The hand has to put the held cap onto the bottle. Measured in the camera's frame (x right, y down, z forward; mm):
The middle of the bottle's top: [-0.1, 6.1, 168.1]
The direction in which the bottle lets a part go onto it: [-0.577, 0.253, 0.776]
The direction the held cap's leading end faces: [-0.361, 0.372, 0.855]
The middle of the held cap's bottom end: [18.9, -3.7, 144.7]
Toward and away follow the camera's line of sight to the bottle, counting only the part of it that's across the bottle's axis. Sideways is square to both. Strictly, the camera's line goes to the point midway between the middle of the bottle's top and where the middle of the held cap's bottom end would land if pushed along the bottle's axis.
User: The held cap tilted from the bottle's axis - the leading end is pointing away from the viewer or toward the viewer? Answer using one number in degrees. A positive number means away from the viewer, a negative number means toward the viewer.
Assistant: 10

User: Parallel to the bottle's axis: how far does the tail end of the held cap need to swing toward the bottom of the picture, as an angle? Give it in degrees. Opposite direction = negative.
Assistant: 11

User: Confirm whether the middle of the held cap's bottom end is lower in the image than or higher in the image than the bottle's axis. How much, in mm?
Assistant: 1.5 mm higher

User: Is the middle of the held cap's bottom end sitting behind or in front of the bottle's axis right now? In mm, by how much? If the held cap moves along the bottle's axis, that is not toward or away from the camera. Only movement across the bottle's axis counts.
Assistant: 1.7 mm behind
